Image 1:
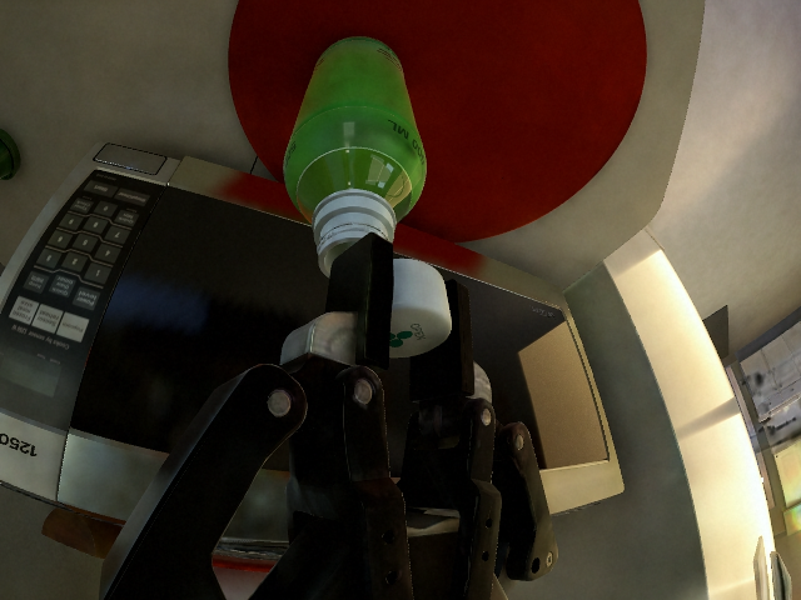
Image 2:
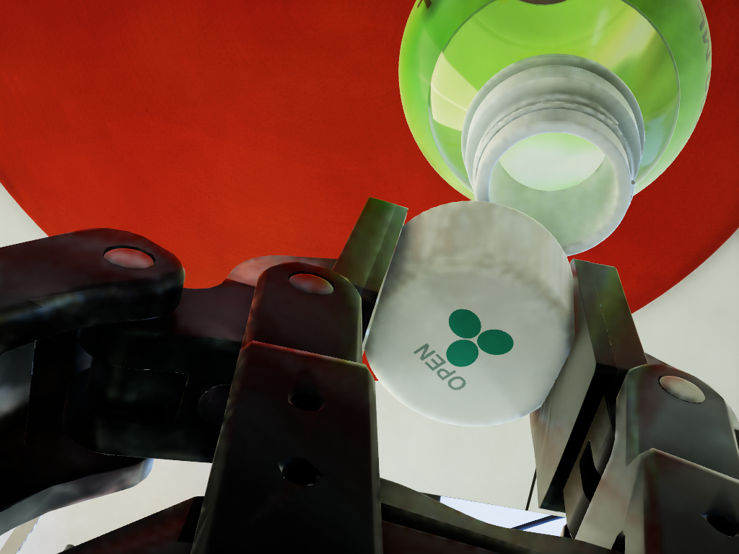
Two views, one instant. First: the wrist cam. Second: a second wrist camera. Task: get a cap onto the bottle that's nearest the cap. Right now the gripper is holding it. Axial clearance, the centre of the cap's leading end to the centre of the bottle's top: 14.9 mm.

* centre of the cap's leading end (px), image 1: (397, 288)
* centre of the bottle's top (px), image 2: (552, 192)
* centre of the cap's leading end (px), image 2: (474, 283)
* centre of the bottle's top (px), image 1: (353, 263)
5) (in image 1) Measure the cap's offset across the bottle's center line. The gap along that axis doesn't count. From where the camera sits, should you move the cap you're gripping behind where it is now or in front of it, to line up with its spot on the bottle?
Behind
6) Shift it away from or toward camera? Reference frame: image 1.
Away
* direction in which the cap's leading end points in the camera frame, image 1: [-0.09, -0.80, 0.59]
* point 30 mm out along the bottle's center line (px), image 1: (354, 337)
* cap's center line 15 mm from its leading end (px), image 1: (401, 328)
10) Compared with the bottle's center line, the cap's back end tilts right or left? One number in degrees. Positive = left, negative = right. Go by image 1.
0
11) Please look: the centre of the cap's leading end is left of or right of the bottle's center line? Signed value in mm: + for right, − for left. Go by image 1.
14.0
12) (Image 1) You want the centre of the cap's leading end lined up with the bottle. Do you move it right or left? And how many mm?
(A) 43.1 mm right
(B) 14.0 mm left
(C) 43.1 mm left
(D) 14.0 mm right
B
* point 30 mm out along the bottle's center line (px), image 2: (554, 292)
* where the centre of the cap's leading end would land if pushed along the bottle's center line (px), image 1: (393, 254)
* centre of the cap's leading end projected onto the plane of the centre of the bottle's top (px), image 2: (480, 236)
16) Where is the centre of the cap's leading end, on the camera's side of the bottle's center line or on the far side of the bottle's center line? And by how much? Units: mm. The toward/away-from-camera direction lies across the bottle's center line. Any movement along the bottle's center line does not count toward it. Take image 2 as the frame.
far side, 8.8 mm
